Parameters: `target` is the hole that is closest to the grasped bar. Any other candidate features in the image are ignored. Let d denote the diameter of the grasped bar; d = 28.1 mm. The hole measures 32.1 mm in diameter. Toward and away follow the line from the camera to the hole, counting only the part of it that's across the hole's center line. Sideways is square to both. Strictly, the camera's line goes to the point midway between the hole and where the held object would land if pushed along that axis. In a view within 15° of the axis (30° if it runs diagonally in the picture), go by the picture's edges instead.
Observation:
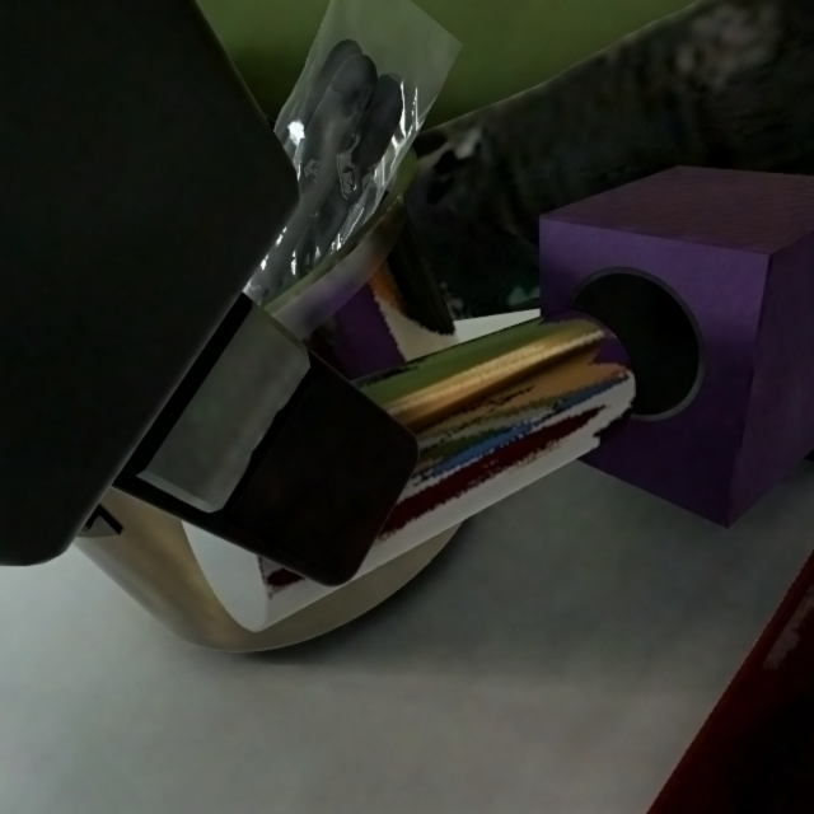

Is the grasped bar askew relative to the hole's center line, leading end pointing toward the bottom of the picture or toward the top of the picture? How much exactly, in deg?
Down, 4 degrees
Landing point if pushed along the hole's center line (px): (627, 348)

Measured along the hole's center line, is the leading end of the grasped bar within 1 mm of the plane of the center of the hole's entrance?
No

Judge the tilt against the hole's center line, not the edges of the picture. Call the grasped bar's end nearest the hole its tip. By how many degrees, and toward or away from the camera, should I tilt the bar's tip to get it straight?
3 degrees, toward the camera.

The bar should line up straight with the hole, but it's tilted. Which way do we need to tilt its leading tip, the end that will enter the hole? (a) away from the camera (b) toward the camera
b
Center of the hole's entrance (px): (628, 346)
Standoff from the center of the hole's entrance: 18 mm
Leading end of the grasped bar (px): (575, 378)
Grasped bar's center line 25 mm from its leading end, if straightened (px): (488, 427)
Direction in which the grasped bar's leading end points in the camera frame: [0.77, -0.30, 0.56]
